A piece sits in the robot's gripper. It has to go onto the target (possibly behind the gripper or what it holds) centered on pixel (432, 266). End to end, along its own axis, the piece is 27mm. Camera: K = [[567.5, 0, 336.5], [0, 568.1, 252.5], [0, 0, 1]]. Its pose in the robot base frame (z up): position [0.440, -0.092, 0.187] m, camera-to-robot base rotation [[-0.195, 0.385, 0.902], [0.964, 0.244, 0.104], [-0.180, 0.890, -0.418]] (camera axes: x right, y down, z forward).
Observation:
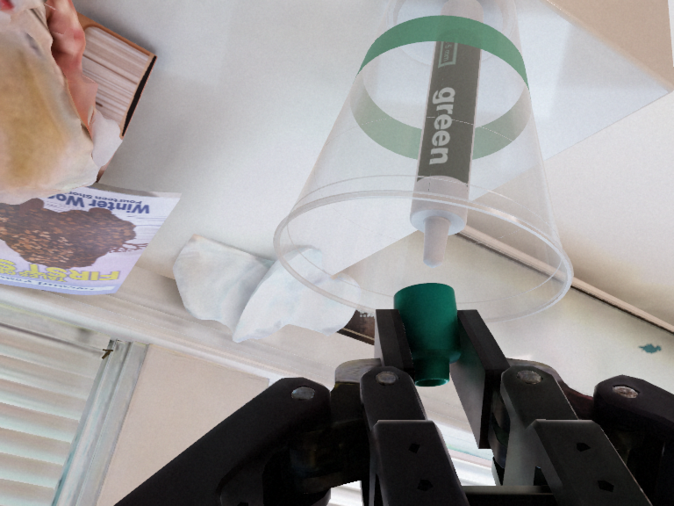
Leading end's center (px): [423, 293]
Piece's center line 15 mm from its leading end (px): [427, 340]
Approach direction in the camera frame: [0.18, -0.89, 0.42]
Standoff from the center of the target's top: 9.0 mm
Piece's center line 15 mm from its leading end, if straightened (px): [417, 340]
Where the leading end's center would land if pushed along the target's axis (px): [426, 266]
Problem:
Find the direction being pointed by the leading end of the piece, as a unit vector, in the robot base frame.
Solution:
[0.07, -0.18, -0.98]
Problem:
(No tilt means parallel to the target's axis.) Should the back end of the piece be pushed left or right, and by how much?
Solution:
Left, 11°
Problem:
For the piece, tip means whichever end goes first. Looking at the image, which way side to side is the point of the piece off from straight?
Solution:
Left
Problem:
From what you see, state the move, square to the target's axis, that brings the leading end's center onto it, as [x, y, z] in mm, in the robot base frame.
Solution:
[-0.7, 1.5, 0.0]
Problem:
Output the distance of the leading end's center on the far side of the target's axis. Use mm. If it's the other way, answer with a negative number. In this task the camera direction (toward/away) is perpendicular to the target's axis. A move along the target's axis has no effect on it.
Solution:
0.3
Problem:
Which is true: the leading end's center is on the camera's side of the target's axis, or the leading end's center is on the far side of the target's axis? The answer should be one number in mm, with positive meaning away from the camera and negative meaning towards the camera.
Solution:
0.3
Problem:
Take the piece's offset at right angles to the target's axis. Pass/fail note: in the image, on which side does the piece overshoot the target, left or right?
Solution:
Left
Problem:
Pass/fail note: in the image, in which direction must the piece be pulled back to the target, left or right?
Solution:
Right
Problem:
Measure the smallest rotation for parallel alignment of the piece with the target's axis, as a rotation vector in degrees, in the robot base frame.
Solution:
[10, 4, 0]
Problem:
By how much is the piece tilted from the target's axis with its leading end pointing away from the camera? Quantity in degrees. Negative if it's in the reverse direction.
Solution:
1
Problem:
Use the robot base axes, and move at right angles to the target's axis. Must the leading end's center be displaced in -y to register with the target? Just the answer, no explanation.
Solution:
No
